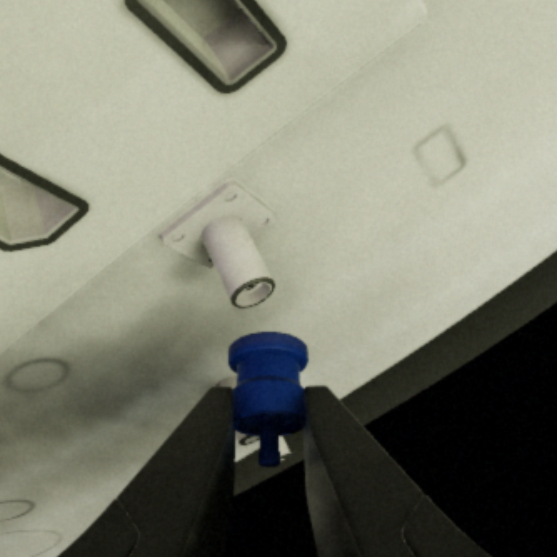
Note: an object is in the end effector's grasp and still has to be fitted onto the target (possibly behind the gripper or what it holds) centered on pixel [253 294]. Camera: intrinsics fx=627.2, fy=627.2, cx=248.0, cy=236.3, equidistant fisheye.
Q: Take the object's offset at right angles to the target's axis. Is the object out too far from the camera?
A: Yes
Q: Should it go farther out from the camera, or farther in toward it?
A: Farther in toward the camera, 8 mm.
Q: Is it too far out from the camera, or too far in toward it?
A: Too far out from the camera, 8 mm.
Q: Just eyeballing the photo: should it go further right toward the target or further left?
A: It should go further right.
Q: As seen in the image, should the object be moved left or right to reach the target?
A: Right
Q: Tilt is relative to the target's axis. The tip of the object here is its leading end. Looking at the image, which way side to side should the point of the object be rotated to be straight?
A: Left
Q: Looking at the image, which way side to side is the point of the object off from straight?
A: Right
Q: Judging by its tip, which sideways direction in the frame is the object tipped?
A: Right
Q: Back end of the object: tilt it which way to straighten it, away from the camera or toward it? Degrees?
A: Away from the camera, 6°
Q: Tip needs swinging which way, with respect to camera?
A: Toward the camera.
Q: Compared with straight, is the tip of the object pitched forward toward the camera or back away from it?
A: The tip is pitched back away from the camera.
